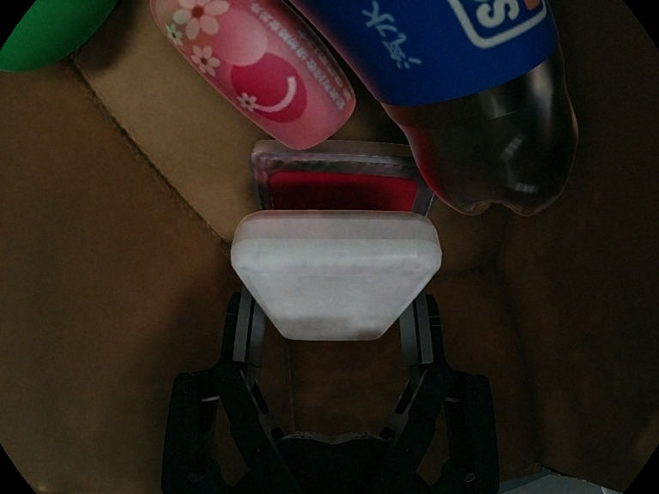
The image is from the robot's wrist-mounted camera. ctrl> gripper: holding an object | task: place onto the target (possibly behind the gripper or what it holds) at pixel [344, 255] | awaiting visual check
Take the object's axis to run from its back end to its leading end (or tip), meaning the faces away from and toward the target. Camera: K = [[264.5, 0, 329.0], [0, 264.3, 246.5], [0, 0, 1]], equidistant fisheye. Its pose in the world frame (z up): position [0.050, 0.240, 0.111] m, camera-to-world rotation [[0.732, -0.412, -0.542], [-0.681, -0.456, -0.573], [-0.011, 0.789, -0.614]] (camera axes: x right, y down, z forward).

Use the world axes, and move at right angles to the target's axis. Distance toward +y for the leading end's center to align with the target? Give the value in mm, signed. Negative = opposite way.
-13.4
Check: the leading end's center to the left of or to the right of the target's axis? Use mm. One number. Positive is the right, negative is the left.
-6.3
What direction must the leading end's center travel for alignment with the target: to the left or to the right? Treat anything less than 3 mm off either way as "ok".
right
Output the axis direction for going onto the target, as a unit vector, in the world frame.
[0.00, 0.00, -1.00]
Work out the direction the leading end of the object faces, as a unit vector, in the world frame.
[0.07, 0.08, -0.99]
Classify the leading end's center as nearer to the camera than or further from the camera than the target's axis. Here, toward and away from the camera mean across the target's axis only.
nearer
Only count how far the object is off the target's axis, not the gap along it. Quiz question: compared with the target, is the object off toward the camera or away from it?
Toward it
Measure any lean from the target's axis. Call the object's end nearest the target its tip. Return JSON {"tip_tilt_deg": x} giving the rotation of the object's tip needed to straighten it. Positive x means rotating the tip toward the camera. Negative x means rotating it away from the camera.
{"tip_tilt_deg": -6.4}
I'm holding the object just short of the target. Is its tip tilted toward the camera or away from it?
Toward the camera.
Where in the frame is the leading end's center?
(333, 277)
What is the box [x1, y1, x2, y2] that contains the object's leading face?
[242, 205, 430, 310]
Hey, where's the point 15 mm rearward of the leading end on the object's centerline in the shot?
(332, 307)
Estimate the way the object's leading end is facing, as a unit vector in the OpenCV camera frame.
[0.01, -0.85, 0.52]
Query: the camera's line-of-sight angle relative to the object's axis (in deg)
65.1
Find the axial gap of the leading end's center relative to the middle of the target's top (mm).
21.8
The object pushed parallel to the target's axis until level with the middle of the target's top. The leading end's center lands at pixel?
(333, 241)
